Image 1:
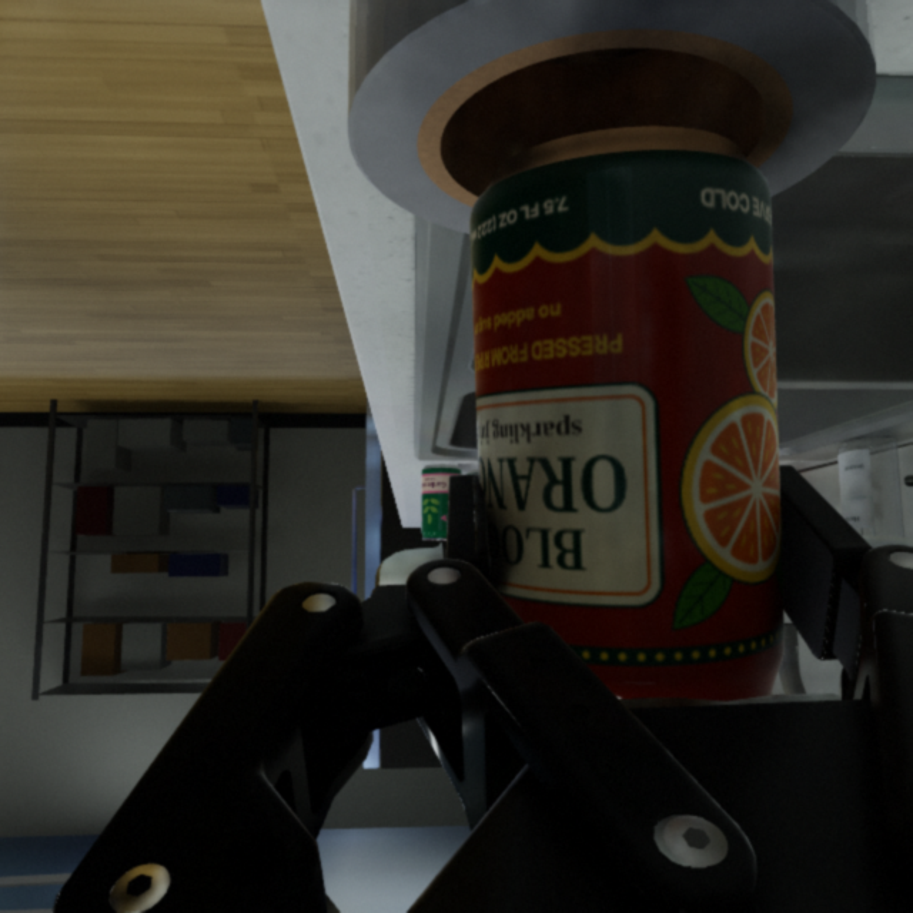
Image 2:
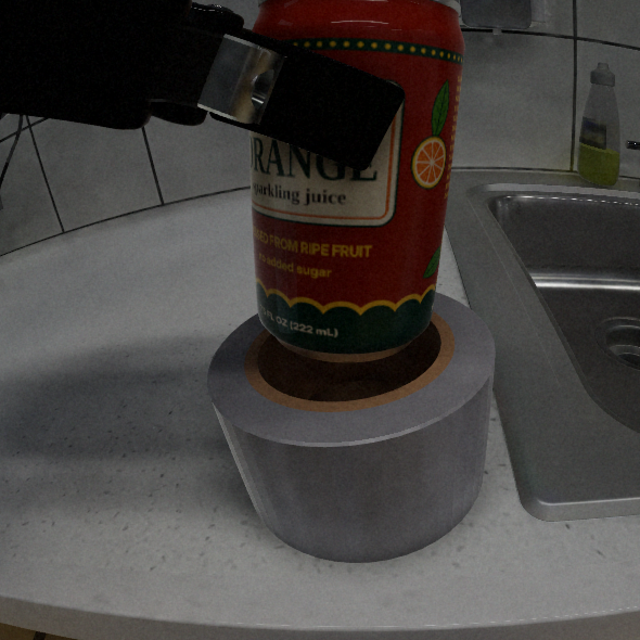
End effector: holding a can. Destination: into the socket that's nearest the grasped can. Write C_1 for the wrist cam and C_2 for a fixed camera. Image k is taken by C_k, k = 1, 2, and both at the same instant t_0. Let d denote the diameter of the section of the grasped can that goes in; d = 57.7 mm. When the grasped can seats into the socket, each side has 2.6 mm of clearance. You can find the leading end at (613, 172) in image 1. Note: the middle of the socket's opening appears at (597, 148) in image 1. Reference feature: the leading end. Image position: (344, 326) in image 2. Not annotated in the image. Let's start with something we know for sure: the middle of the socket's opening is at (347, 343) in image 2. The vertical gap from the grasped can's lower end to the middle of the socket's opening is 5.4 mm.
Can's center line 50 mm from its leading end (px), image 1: (621, 424)
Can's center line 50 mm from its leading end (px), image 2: (349, 180)
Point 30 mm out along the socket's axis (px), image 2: (336, 262)
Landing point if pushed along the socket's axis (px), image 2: (346, 339)
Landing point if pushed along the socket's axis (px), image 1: (612, 146)

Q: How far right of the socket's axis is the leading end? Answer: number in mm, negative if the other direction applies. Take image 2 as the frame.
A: -0.3

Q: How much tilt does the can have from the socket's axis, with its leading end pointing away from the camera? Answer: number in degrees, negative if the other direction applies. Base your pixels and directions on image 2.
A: -1

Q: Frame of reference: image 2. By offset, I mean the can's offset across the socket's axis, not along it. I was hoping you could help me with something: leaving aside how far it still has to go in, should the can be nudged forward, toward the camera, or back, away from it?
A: forward

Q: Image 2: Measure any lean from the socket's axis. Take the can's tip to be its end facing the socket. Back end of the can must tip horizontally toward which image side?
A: Left

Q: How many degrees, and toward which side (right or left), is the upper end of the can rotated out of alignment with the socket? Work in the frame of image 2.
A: 8° to the right
